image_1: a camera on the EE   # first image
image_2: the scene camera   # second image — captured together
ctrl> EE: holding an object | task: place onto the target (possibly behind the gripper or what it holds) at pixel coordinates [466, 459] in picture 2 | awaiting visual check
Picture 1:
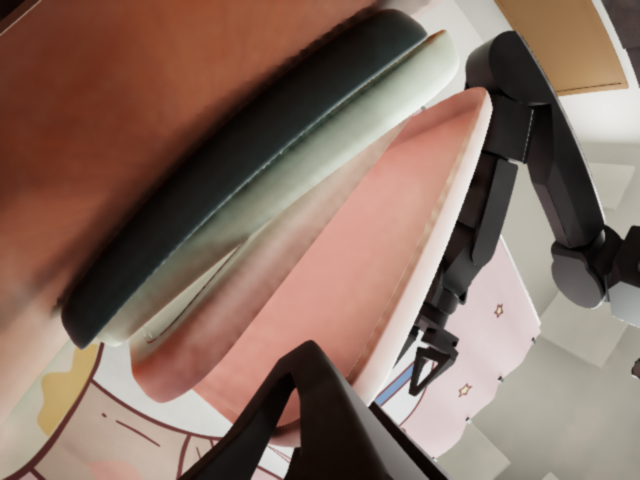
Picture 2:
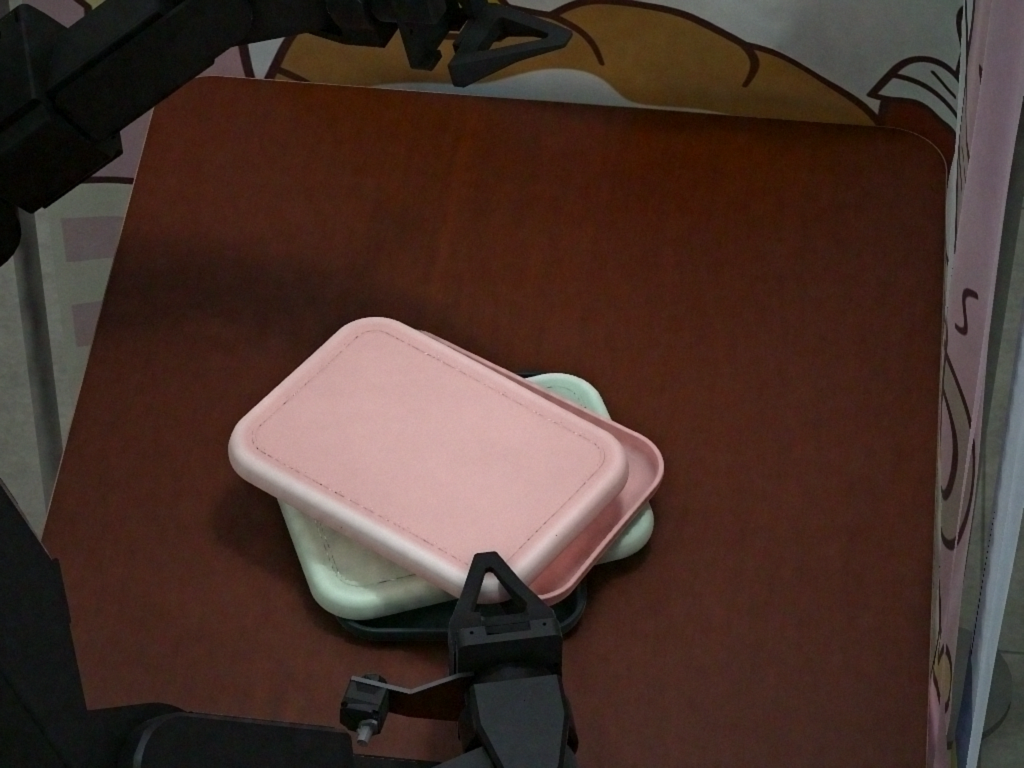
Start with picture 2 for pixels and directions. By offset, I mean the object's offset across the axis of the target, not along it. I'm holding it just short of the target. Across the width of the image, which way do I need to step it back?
To the right.
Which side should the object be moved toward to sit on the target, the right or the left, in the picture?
right
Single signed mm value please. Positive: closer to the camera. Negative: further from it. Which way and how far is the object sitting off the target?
18.5
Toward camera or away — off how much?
18.5 mm toward the camera.
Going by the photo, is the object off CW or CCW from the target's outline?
It's off 2.9° CW.
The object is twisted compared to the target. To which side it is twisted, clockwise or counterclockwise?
Clockwise
